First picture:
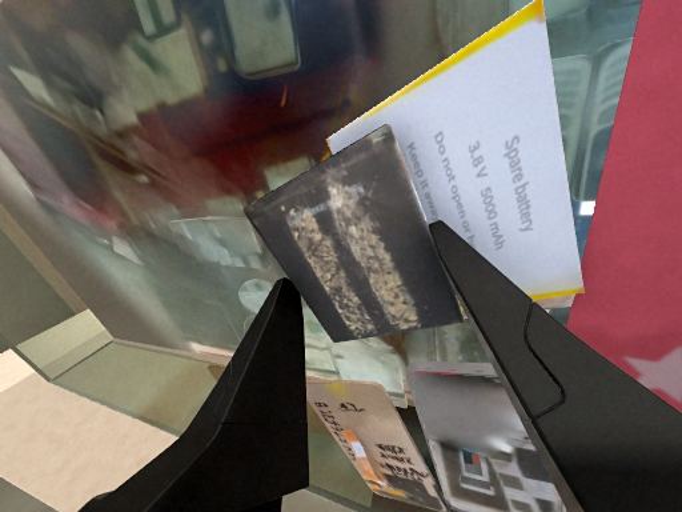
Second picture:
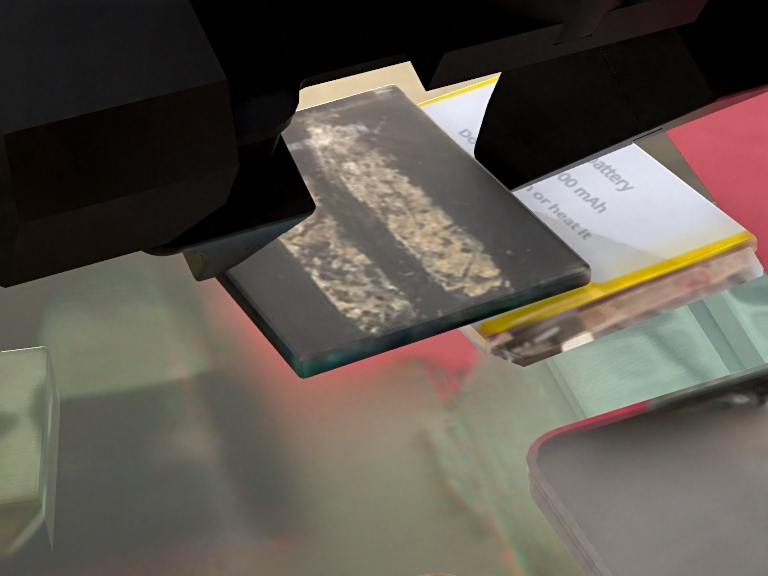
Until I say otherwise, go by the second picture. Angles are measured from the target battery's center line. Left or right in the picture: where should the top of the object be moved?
Left
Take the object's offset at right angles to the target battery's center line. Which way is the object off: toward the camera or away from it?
Toward the camera, 20.3 mm.
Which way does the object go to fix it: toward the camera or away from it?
Away from the camera, 20.3 mm.
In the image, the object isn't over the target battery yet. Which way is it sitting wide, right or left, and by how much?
Left, 31.5 mm
